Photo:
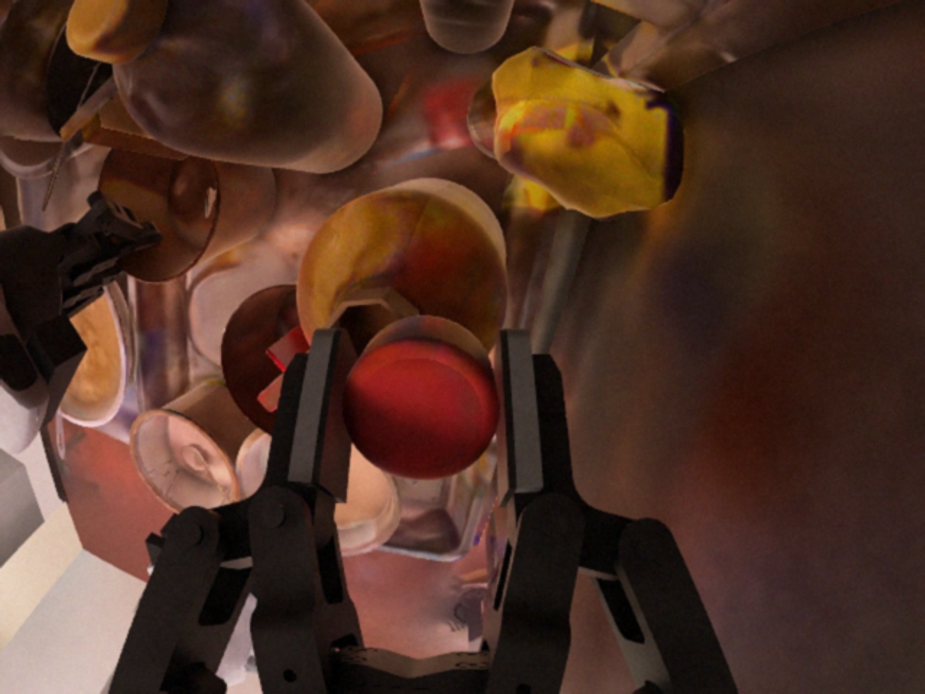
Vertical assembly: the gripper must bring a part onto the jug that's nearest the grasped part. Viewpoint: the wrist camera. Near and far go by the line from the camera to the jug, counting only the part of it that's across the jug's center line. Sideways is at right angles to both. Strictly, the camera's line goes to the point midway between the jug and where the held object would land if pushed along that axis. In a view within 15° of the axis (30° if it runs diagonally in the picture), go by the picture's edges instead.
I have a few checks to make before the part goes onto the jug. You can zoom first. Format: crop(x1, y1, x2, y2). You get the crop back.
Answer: crop(310, 170, 720, 580)
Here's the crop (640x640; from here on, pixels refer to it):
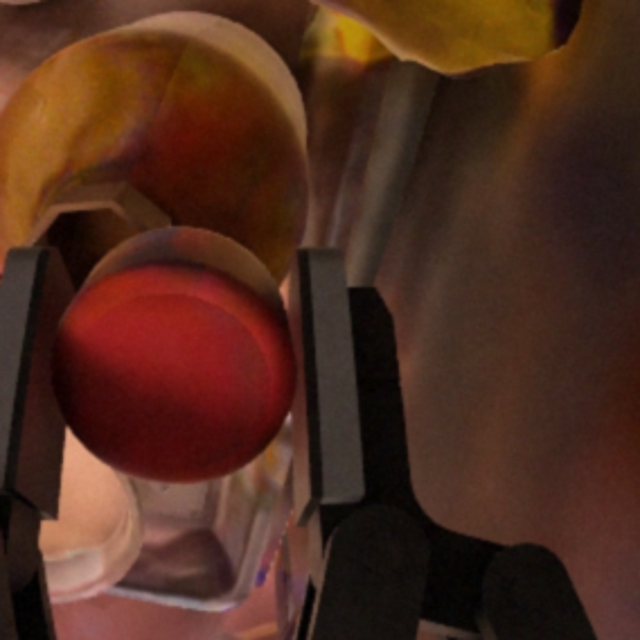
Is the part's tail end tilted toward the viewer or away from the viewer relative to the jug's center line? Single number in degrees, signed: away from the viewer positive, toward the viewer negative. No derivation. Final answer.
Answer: -2.1
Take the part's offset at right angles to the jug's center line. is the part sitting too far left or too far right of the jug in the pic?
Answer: too far right
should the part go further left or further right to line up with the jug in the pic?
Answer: further left
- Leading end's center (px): (181, 328)
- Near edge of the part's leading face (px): (222, 233)
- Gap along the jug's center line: 13.0 mm
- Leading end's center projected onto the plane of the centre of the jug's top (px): (186, 300)
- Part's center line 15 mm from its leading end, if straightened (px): (173, 369)
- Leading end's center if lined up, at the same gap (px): (76, 301)
